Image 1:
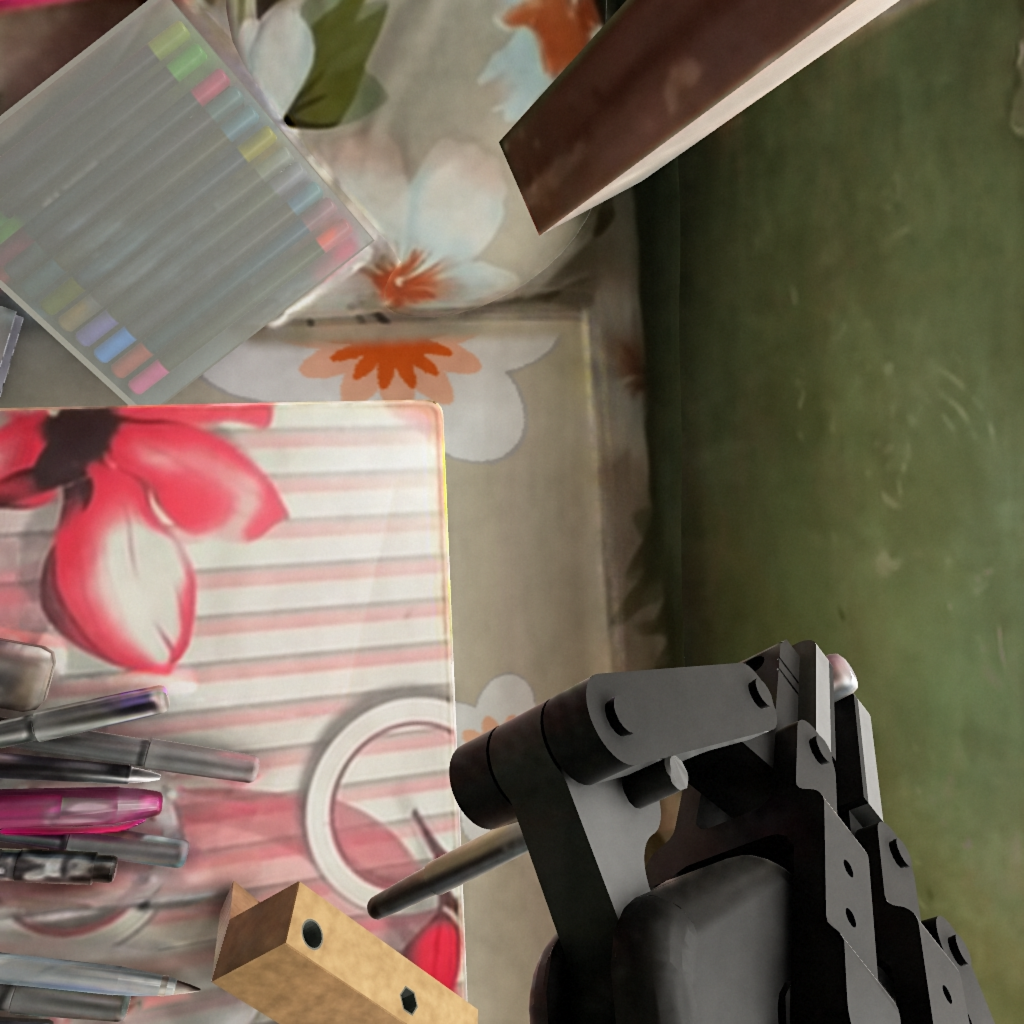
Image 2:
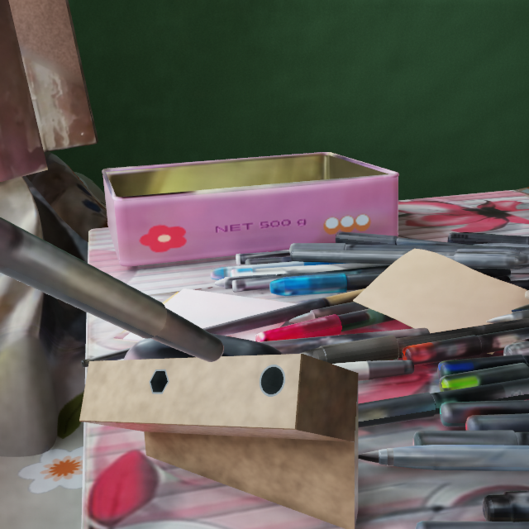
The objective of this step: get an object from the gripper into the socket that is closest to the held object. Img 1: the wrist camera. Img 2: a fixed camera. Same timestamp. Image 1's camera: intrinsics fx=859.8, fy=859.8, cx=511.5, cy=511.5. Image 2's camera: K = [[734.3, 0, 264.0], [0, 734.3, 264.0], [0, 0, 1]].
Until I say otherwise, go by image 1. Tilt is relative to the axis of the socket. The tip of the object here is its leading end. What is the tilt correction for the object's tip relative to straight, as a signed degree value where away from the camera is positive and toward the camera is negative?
-7°
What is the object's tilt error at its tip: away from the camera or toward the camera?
The tip is off by 7° away from the camera.
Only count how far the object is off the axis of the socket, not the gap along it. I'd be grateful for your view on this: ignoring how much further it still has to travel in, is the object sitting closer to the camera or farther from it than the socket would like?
closer
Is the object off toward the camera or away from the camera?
toward the camera
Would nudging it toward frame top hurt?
No
